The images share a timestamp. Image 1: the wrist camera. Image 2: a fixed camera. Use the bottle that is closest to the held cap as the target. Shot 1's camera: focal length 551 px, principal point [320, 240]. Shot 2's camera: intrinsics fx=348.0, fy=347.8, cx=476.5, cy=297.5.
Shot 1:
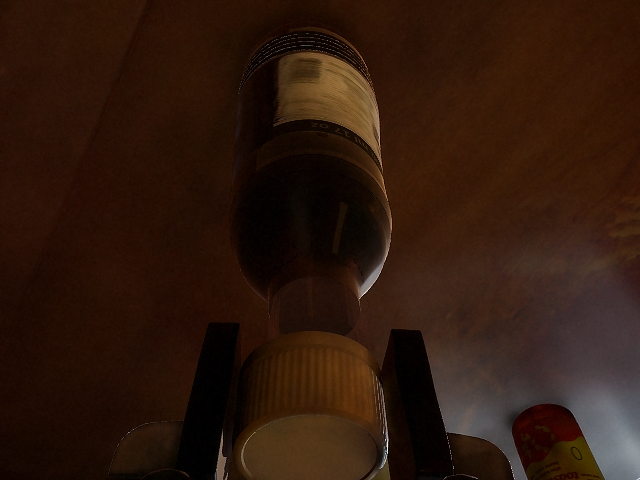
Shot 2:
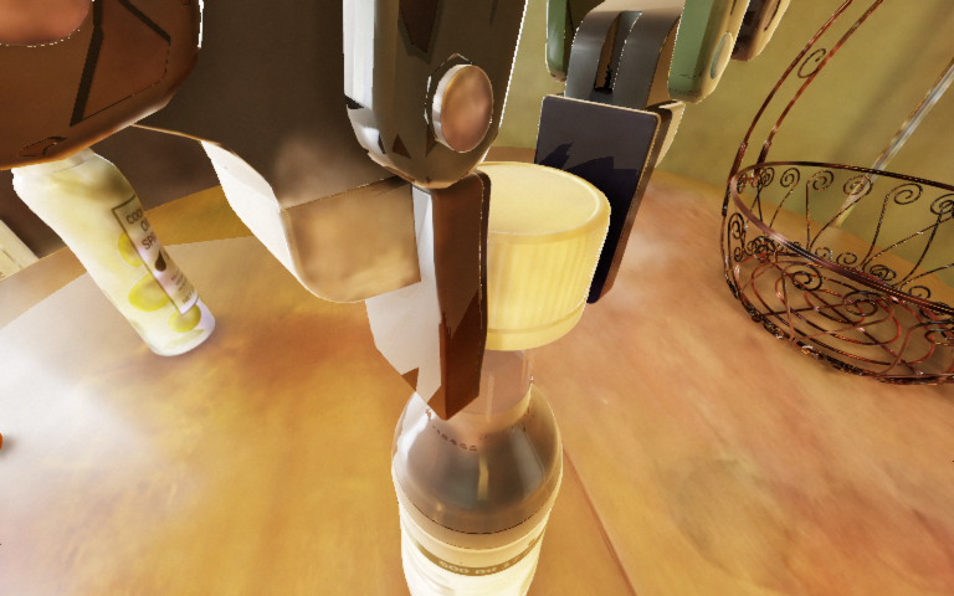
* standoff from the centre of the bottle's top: 10.6 mm
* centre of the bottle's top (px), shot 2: [476, 325]
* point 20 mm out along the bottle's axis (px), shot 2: [479, 248]
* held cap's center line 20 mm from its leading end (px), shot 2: [506, 191]
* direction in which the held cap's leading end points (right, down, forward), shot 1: [-0.02, -0.58, 0.81]
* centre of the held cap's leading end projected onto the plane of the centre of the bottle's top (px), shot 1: [309, 348]
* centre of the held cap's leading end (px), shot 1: [310, 381]
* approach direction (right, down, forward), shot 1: [-0.04, -0.57, 0.82]
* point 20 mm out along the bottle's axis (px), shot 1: [323, 423]
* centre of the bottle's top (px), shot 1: [320, 356]
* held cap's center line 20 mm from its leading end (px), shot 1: [310, 459]
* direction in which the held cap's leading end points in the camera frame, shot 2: [-0.02, 0.77, 0.63]
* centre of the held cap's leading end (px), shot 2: [498, 288]
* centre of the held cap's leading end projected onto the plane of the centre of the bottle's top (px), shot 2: [495, 325]

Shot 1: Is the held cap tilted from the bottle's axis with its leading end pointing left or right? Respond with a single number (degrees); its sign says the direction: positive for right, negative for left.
1
